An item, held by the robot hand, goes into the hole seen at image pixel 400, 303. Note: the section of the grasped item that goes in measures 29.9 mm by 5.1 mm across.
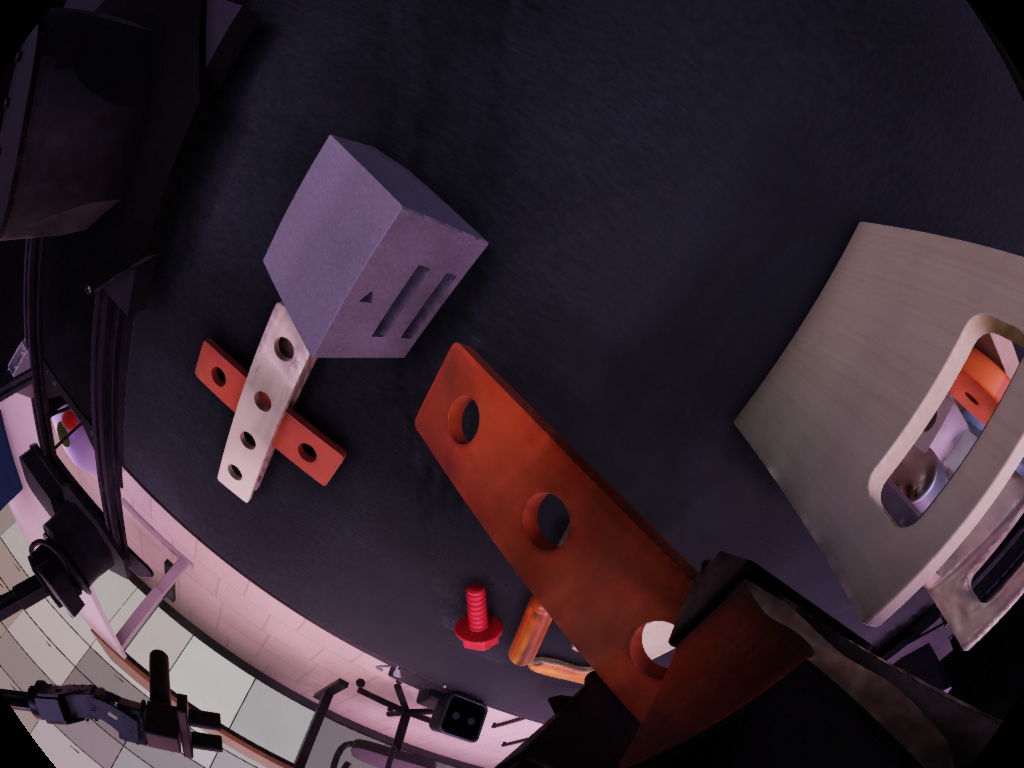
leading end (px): (439, 384)
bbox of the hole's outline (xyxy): [371, 265, 431, 337]
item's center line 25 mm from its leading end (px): (482, 438)
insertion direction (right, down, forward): [-0.62, -0.72, 0.30]
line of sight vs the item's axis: 44°
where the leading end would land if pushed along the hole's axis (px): (382, 309)
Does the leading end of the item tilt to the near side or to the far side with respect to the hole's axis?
far side
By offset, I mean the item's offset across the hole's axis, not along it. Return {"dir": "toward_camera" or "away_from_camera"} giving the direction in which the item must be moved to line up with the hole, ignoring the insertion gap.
{"dir": "away_from_camera"}
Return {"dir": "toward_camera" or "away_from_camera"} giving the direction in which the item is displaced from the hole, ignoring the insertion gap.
{"dir": "toward_camera"}
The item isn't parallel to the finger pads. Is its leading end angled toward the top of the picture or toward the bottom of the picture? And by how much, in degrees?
3° up
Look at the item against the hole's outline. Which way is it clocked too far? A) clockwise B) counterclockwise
B
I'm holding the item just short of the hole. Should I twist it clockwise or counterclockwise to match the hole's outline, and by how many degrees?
Clockwise, 2 degrees.
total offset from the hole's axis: 6.7 mm
